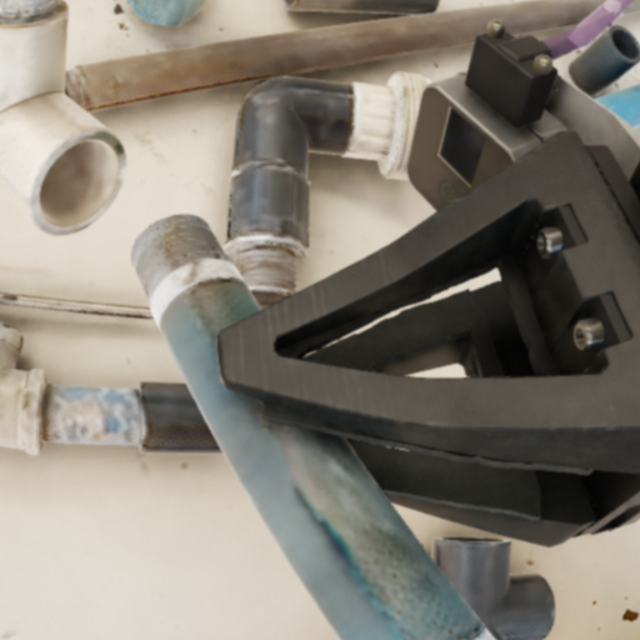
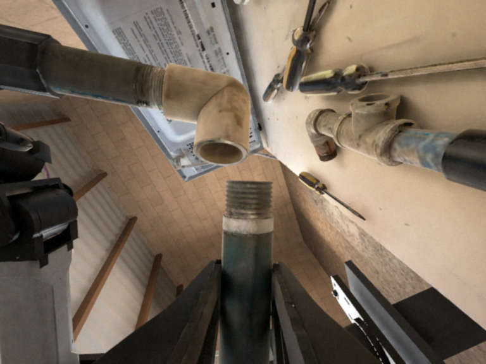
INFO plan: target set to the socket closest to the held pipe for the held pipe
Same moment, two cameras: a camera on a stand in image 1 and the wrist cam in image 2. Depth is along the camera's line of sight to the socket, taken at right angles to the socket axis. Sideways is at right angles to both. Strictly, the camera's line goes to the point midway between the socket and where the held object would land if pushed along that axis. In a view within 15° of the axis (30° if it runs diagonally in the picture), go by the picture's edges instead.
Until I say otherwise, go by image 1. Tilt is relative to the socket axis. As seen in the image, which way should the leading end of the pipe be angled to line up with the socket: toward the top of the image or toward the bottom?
bottom
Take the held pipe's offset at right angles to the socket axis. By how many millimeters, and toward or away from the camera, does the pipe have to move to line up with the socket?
17 mm toward the camera.
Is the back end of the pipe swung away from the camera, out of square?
No
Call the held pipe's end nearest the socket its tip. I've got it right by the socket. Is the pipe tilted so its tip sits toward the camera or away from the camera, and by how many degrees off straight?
Tip away from the camera, 9°
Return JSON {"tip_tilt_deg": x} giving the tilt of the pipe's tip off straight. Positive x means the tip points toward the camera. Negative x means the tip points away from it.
{"tip_tilt_deg": -9}
